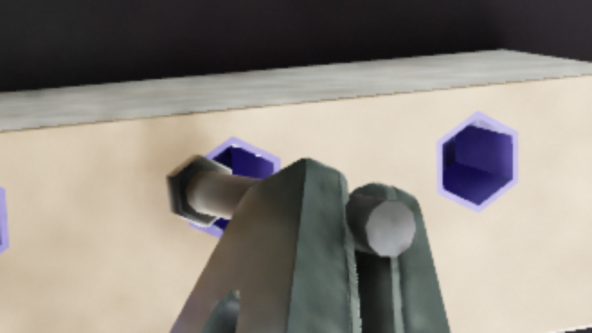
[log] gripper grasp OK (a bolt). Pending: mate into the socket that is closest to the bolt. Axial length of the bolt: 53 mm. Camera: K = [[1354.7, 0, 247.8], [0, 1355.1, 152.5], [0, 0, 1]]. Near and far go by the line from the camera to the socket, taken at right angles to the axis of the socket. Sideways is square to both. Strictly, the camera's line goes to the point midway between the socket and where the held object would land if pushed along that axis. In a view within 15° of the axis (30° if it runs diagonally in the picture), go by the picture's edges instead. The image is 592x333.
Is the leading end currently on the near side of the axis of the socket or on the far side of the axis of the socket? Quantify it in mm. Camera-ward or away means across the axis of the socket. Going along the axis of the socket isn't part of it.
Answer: 6.6 mm to the near side
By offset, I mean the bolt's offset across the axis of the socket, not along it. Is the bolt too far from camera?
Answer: No
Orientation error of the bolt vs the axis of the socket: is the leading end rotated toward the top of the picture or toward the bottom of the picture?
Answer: down
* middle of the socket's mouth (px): (234, 191)
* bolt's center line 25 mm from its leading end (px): (271, 204)
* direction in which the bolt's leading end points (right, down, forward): [-0.39, -0.04, 0.92]
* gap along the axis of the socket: 3.2 mm
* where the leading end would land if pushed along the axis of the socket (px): (186, 185)
